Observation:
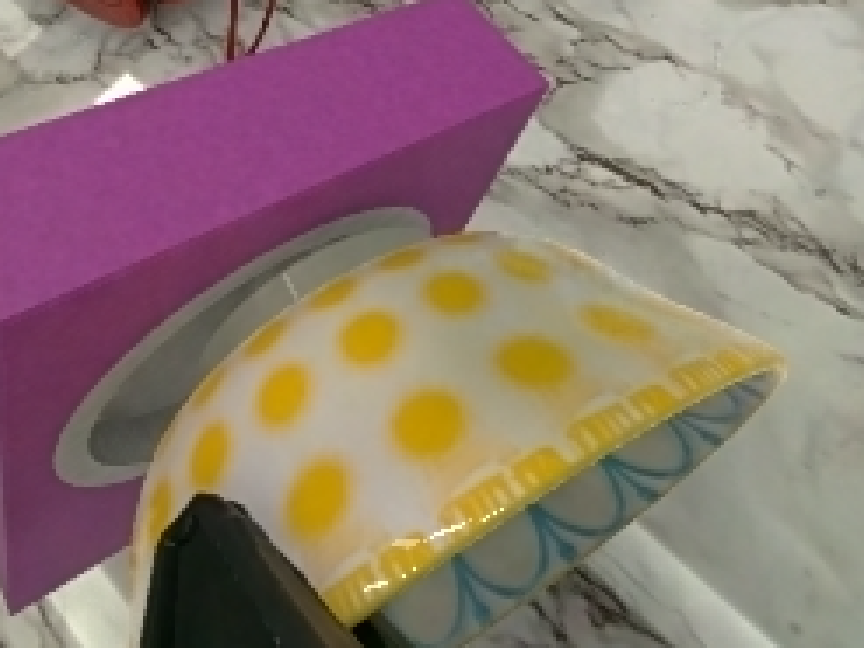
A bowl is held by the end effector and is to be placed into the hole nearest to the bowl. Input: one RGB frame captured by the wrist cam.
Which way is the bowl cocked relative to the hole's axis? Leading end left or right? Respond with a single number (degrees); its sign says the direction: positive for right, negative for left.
4
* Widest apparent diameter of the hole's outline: 380 px
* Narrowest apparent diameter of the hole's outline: 112 px
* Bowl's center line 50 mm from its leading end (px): [467, 573]

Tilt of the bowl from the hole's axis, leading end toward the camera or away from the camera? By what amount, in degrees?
Away, 5°

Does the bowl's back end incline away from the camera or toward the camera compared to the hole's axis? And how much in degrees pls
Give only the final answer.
Toward, 5°

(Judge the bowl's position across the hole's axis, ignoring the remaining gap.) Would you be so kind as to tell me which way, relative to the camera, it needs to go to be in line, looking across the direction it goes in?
Away from the camera

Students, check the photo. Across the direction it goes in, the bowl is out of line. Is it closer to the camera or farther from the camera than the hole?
Closer
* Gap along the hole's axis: 5 mm

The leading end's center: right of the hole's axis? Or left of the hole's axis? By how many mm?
Right, 14 mm
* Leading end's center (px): [321, 312]
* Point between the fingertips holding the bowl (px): [284, 500]
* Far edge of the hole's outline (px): [288, 387]
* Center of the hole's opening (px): [259, 350]
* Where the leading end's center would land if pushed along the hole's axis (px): [306, 290]
